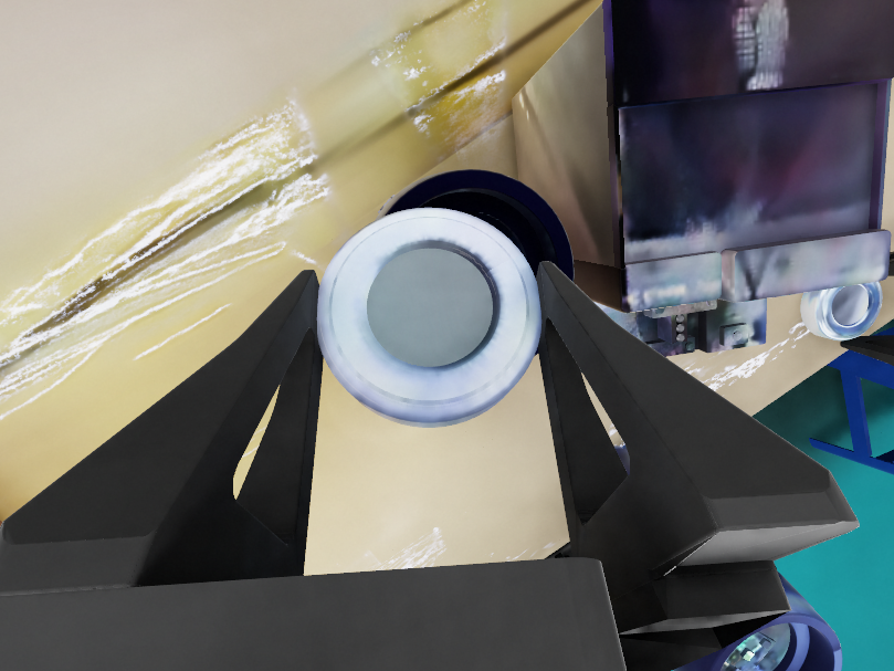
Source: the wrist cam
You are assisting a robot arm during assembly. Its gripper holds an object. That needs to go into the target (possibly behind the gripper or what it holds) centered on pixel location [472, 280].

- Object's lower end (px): (430, 321)
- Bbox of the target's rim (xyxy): [383, 188, 558, 364]
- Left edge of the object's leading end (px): (325, 327)
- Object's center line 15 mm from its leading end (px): (430, 304)
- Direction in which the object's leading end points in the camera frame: [-0.05, 0.32, 0.95]
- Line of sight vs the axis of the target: 12 degrees
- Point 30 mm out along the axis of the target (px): (490, 292)
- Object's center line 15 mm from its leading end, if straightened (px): (435, 333)
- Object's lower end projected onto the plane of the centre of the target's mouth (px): (424, 305)
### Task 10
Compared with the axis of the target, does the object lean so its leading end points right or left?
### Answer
Right
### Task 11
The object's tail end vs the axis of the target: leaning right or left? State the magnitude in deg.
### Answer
Left, 4 degrees
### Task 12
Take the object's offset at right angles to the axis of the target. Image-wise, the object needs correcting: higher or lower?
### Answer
Higher
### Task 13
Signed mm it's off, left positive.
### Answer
17 mm
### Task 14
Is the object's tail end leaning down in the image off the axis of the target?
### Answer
No
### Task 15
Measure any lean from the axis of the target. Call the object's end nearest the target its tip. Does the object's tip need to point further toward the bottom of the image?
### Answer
No
